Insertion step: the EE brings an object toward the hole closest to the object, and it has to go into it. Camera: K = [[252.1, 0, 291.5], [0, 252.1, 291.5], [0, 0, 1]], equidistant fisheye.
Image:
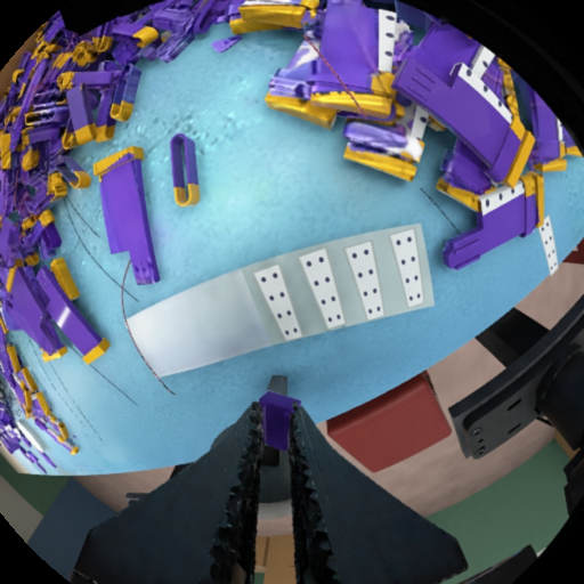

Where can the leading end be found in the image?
x=279, y=443

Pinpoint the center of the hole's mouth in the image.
x=264, y=455

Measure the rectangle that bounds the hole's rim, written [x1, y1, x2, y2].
[245, 443, 282, 467]

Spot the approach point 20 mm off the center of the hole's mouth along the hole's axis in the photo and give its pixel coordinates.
x=262, y=428

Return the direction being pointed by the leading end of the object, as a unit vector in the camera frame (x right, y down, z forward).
[-0.04, 0.97, 0.23]

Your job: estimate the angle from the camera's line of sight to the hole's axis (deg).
34.4°

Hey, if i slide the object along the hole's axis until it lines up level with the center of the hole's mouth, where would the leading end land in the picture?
x=279, y=459

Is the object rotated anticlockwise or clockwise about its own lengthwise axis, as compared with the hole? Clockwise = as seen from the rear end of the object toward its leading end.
Clockwise

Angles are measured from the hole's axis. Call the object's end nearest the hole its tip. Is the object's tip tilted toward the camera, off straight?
Yes.

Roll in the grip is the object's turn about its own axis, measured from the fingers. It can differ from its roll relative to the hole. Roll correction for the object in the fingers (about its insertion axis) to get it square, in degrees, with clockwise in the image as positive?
-27.1°

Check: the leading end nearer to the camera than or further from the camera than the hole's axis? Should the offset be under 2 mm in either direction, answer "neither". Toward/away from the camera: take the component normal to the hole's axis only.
Nearer

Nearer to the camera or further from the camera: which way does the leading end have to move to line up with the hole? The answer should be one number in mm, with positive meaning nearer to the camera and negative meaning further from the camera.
-2.6

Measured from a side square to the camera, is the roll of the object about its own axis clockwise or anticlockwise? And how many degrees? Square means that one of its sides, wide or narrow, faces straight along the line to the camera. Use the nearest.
Clockwise, 26.8°
